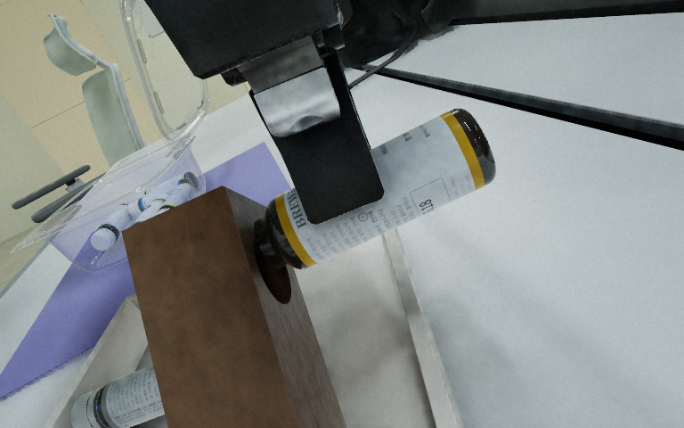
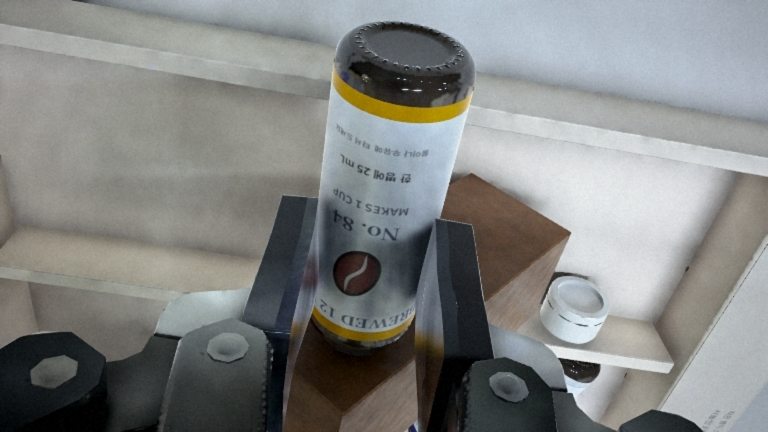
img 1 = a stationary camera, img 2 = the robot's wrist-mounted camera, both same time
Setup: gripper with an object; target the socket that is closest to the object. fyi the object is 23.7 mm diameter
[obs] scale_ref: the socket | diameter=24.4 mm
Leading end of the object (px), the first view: (267, 244)
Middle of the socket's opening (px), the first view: (273, 267)
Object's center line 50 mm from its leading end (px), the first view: (418, 171)
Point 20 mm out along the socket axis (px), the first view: (331, 243)
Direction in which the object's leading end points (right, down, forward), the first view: [-0.89, 0.43, 0.14]
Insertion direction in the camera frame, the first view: [-0.91, 0.38, 0.15]
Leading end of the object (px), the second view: (357, 327)
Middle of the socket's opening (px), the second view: (357, 310)
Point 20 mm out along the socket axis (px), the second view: (371, 246)
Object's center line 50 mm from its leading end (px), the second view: (391, 143)
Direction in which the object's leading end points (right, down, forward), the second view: [-0.15, 0.77, 0.62]
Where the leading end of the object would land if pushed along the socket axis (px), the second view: (355, 335)
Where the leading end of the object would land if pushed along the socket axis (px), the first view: (260, 247)
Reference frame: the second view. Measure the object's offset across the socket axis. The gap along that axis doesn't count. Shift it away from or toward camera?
Away
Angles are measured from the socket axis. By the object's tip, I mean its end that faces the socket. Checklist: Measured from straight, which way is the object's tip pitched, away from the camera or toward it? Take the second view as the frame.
The tip is pitched 2° away from the camera.
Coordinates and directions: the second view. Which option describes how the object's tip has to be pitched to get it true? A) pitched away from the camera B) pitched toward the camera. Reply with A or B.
B
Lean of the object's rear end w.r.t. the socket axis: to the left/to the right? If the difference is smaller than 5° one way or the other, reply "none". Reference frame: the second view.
none
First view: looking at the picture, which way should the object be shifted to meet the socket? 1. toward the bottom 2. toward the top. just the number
1
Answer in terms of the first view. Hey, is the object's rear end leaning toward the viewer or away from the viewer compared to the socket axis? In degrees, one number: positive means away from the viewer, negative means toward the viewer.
1
